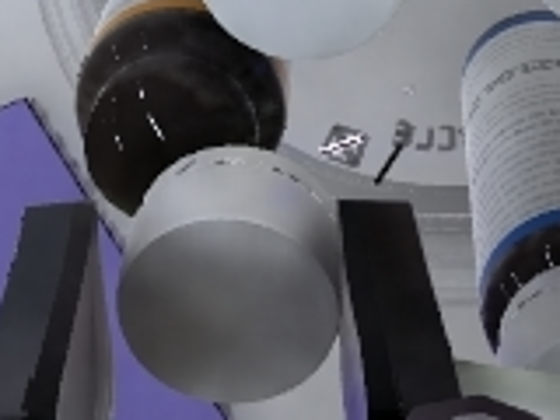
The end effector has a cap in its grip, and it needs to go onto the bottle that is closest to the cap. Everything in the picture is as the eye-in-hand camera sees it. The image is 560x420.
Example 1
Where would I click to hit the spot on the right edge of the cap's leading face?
x=338, y=252
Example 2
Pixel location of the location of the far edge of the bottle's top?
x=154, y=225
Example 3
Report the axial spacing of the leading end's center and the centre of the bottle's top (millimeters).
8.7 mm
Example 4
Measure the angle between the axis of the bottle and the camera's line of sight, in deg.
31°
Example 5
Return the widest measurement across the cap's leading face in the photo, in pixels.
203 px
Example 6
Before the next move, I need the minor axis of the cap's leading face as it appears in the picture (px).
171 px
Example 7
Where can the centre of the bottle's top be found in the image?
x=168, y=153
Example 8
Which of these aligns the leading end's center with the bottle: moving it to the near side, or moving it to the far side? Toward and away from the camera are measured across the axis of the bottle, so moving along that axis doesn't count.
near side
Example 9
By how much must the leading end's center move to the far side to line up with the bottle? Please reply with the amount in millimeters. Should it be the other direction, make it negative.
-2.1
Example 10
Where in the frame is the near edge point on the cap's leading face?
x=258, y=146
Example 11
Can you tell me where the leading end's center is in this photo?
x=238, y=232
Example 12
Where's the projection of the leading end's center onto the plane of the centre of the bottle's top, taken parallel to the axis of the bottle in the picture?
x=246, y=187
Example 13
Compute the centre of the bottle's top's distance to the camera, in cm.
17.1 cm
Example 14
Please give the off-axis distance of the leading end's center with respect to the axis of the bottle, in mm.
9.1 mm
